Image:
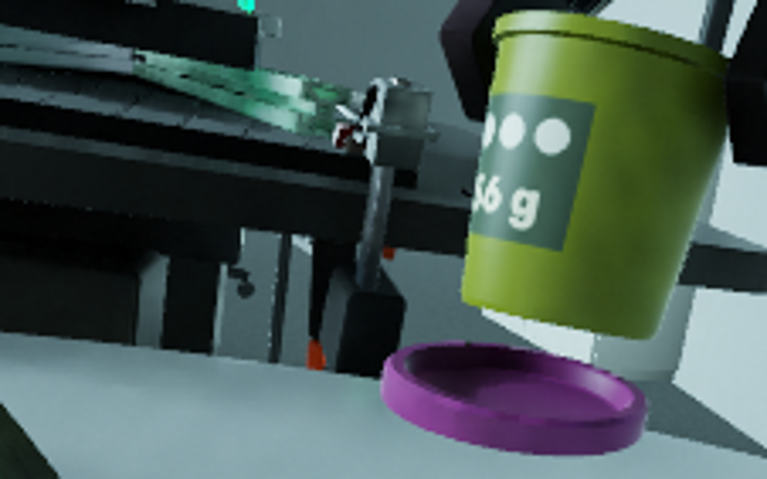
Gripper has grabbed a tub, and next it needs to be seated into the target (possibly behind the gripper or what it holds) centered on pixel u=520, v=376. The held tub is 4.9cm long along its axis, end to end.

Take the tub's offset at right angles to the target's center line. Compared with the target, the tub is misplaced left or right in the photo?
Right
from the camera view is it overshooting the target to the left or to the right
to the right
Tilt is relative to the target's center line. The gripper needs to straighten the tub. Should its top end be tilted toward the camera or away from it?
toward
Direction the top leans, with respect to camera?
Away from the camera.
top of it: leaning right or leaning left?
right
